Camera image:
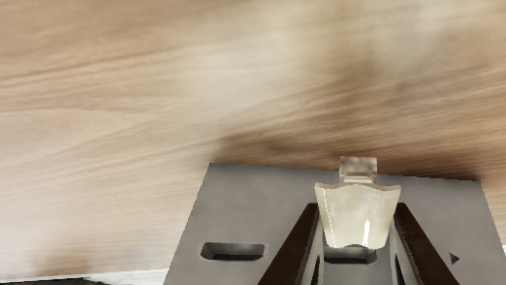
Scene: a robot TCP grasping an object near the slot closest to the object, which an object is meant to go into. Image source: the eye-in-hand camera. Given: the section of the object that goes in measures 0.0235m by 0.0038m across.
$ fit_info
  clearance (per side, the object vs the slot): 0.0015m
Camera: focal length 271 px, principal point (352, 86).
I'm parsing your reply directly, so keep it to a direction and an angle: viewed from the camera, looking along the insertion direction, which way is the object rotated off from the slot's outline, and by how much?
clockwise 2°

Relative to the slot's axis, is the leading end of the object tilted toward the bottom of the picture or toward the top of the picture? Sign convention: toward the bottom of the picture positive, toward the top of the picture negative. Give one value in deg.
1

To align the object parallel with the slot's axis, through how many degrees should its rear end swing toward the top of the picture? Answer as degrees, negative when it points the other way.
-1
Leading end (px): (355, 244)
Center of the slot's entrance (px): (349, 255)
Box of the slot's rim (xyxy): [320, 246, 376, 264]
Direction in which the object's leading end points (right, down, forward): [0.00, 0.71, 0.71]
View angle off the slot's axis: 15°

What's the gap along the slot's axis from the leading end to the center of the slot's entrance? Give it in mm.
Hard to tell when looking along the axis: roughly 16 to 32 mm. A look from the side would settle it.
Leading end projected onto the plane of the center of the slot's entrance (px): (348, 255)
